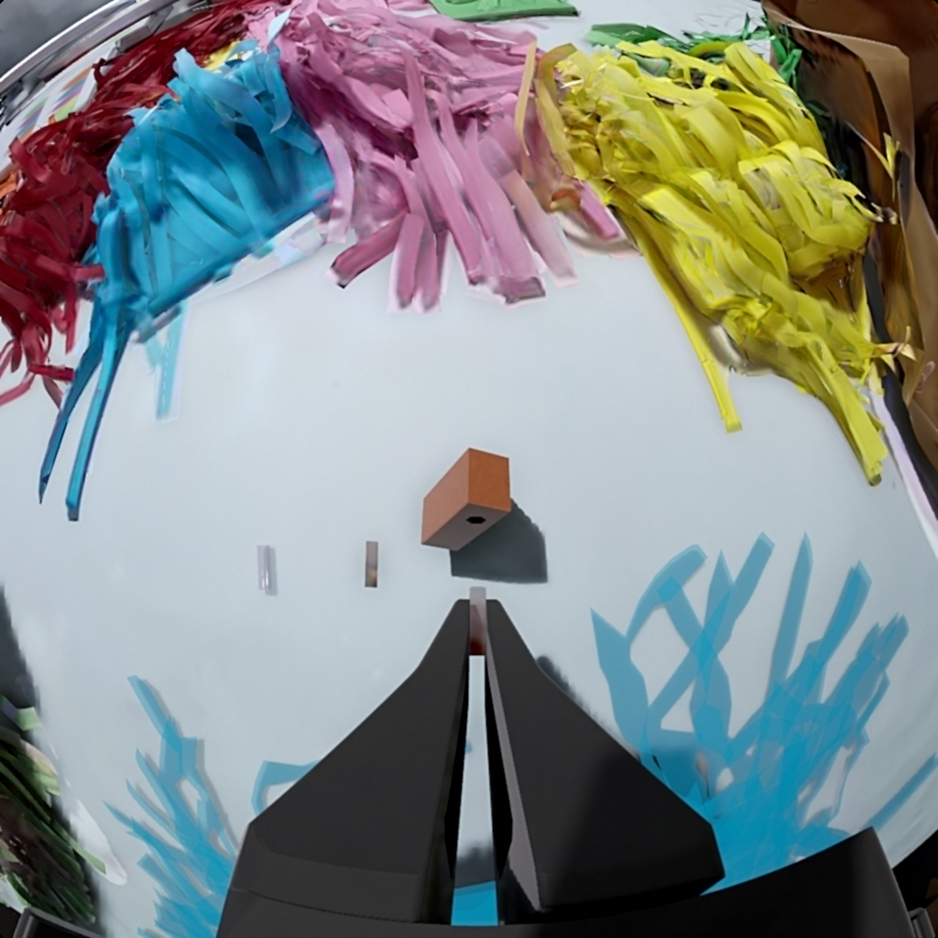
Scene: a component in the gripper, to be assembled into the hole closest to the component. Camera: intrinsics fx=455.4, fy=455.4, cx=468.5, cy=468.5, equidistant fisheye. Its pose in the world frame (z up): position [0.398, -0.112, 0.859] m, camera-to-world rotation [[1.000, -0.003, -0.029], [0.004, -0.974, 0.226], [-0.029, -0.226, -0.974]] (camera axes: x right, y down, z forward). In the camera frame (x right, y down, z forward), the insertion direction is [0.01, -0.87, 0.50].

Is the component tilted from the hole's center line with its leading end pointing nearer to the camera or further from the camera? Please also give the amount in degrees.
6° nearer
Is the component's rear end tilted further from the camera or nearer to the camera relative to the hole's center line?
Further
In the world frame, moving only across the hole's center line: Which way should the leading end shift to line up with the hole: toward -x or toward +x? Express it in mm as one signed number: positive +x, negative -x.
-1
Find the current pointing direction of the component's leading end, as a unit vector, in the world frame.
[0.00, 0.98, -0.18]
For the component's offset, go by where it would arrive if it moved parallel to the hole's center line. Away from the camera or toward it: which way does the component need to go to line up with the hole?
away
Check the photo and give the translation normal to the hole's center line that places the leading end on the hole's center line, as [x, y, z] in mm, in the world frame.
[-0.5, -0.7, -2.2]
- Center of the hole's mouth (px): (476,520)
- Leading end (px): (477,587)
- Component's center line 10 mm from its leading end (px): (477,628)
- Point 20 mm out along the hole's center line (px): (475,593)
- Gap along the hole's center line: 19 mm
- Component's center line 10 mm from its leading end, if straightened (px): (477,627)
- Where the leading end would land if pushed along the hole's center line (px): (478,516)
